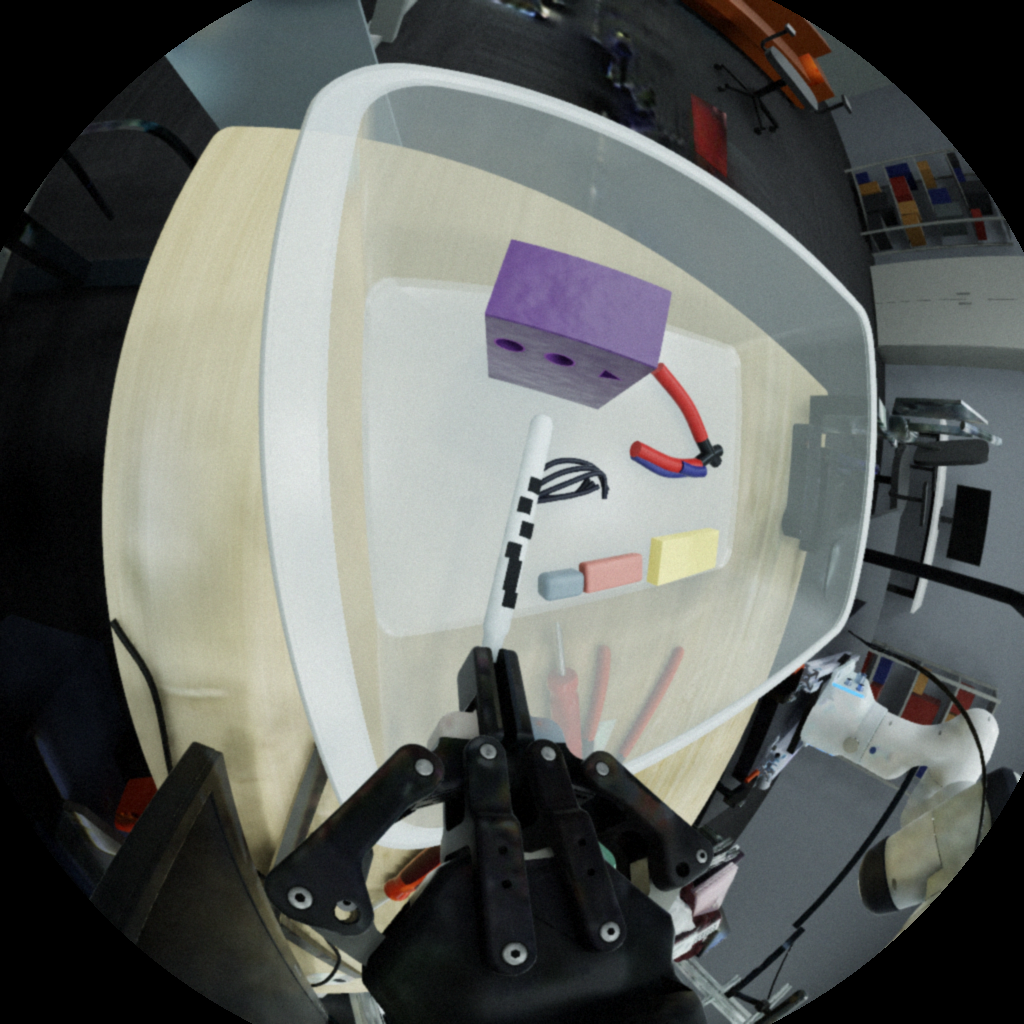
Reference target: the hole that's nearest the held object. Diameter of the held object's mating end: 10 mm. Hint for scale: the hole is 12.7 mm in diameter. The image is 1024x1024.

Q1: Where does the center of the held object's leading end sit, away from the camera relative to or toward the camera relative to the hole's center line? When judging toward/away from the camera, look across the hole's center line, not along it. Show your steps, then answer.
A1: Leading end at (542,419), hole at (559,359)
Gap along the axis ≈ 29.1 mm
Pushed straight in, it lands at (559,358)
Its miss has a component of 1.7 px toward the camera
Scale that way ≈ 0.75 px/mm
Offset = 1.7 / 0.75 = 2.3 mm
Answer: toward

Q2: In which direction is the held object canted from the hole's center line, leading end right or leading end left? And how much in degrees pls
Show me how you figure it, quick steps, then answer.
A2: Leading end at (542,419)
50 mm back along its center line: (517,531)
If it were straight, that would be at (510,531)
The difference has a component of 6.2 px right
At about 2.46 px/mm, that's 6.2 / 2.46 = 2.5 mm
Its tail end leans asin(2.5 / 50) = 3° that way, so its leading end points left
Answer: left, 3°

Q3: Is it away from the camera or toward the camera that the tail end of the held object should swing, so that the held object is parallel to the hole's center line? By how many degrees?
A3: away, 18°
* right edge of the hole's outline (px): (573,363)
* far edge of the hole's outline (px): (558,364)
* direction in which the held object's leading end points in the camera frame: [0.22, -0.94, 0.26]
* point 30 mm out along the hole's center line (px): (542,422)
